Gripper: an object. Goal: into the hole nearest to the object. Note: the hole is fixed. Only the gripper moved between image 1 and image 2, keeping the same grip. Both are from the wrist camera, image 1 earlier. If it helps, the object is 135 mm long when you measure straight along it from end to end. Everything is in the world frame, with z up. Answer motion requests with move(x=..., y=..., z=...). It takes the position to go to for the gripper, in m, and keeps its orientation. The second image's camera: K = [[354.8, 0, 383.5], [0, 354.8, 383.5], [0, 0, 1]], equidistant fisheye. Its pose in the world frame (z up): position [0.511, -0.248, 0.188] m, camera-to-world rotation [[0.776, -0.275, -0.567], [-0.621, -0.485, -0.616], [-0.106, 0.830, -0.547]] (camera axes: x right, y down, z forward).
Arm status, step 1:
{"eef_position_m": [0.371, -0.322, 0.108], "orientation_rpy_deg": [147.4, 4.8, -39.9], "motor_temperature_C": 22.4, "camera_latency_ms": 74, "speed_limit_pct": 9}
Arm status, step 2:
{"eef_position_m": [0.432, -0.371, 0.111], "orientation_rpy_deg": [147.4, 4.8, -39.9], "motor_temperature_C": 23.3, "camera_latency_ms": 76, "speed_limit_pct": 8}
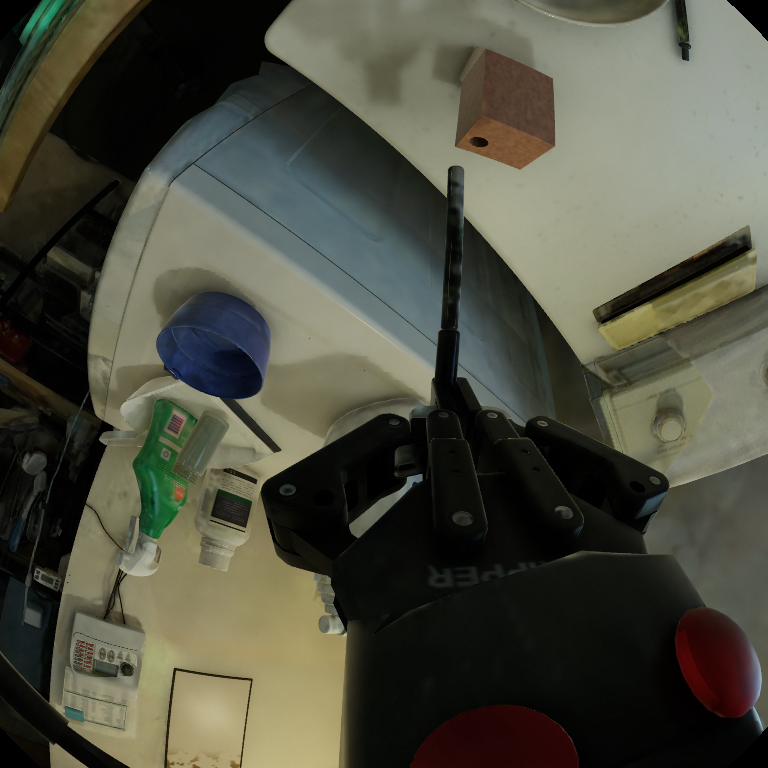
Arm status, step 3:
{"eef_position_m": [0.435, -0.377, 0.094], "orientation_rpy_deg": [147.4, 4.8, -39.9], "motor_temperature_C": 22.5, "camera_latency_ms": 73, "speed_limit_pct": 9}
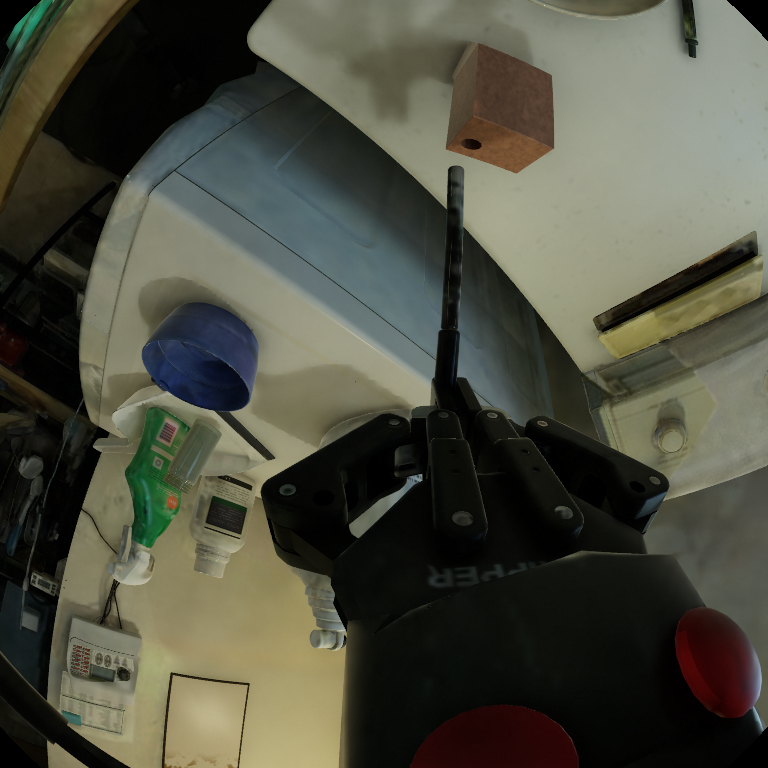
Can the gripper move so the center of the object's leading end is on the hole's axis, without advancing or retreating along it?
move(x=0.439, y=-0.382, z=0.093)
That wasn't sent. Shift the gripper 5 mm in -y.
move(x=0.435, y=-0.382, z=0.094)
